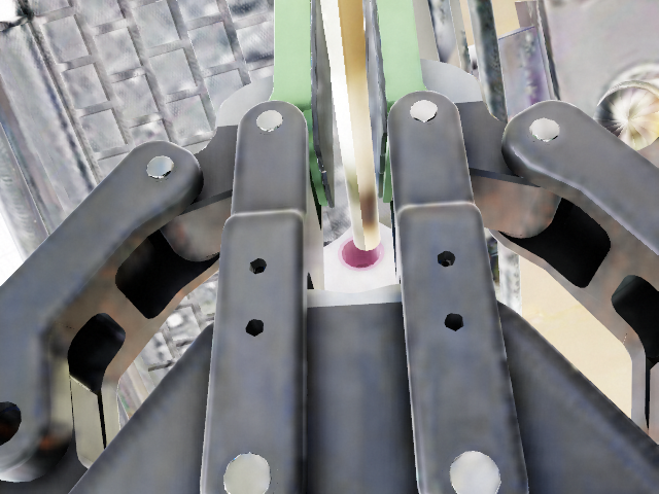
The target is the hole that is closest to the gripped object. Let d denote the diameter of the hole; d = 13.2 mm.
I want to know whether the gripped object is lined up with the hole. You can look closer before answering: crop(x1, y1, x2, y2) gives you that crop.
crop(300, 150, 430, 280)
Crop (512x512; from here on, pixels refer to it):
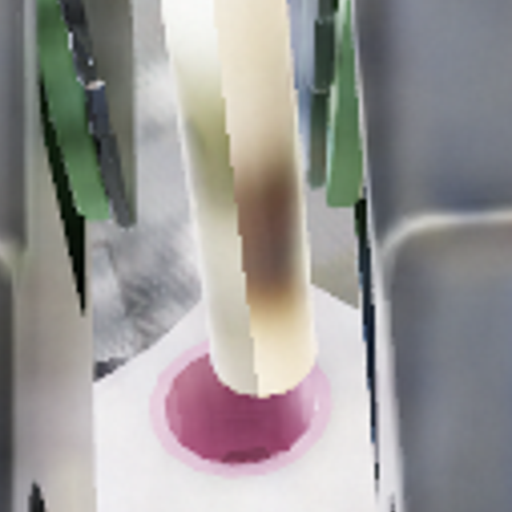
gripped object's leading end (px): (263, 353)
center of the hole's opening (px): (240, 403)
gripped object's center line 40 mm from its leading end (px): (228, 16)
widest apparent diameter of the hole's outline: 153 px
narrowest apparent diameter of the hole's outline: 119 px
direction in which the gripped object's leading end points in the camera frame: [0.11, 0.58, 0.80]
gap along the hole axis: 6 mm
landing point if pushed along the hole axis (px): (268, 399)

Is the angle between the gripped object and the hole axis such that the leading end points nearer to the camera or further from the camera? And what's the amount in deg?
further, 4 degrees

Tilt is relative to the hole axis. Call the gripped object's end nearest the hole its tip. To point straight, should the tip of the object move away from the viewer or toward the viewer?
toward
